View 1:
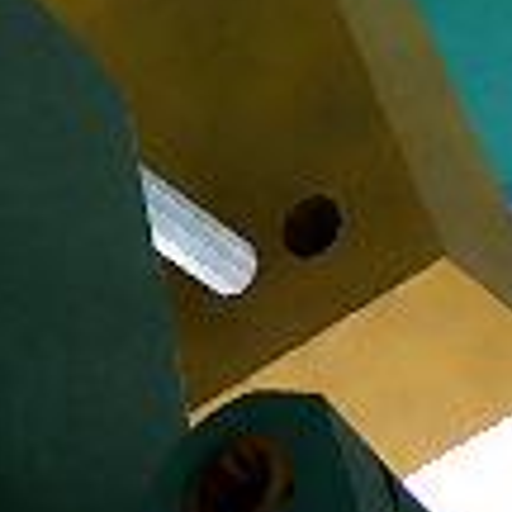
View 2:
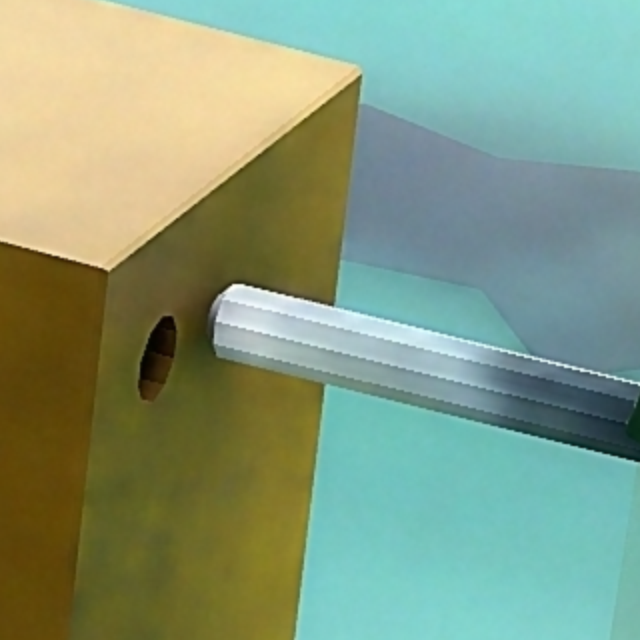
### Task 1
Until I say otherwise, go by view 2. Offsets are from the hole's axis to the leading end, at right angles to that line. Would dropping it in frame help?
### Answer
Yes

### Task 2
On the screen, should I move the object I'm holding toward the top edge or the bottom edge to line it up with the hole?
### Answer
bottom

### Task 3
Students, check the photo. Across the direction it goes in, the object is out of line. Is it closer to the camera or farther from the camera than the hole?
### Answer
Farther

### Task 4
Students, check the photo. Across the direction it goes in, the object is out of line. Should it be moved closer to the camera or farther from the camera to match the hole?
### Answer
Closer
